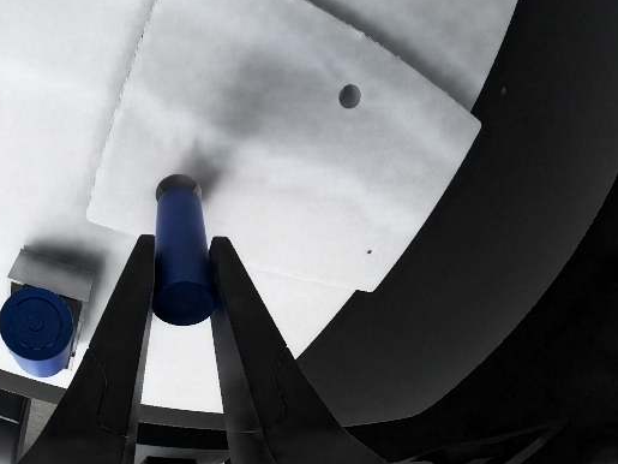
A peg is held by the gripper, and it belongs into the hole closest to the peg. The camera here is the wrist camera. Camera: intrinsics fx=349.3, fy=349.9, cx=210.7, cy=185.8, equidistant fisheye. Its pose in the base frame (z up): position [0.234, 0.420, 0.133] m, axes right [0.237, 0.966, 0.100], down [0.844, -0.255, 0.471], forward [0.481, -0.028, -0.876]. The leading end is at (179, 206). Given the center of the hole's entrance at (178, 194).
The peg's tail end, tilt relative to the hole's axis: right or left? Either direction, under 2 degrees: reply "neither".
neither

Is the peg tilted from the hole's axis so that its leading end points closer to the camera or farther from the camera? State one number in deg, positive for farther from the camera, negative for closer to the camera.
1

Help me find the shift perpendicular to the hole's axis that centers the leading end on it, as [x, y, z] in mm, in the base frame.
[-2.1, 0.4, 0.0]

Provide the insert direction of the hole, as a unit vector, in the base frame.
[0.00, 0.00, -1.00]

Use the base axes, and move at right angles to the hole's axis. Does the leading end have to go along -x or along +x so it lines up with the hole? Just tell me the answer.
-x

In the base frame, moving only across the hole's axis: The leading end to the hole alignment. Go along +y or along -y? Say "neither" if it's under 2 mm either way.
neither

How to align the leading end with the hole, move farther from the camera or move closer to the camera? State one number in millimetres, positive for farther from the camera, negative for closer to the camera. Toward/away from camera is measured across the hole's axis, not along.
-2

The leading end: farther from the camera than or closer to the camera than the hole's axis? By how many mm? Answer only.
2 mm farther

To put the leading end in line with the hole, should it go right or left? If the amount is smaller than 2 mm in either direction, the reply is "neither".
neither

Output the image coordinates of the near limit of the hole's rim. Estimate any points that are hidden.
(177, 174)

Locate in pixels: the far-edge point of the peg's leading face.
(180, 225)

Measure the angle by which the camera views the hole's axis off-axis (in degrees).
30

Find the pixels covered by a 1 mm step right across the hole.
2.7

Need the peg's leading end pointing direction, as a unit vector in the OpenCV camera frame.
[-0.10, -0.45, 0.89]

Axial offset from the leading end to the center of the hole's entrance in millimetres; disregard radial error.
5 mm

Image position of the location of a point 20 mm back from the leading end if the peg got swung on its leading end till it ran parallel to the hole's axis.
(180, 240)

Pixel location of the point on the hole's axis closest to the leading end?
(178, 201)

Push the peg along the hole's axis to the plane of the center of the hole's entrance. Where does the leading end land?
(179, 199)
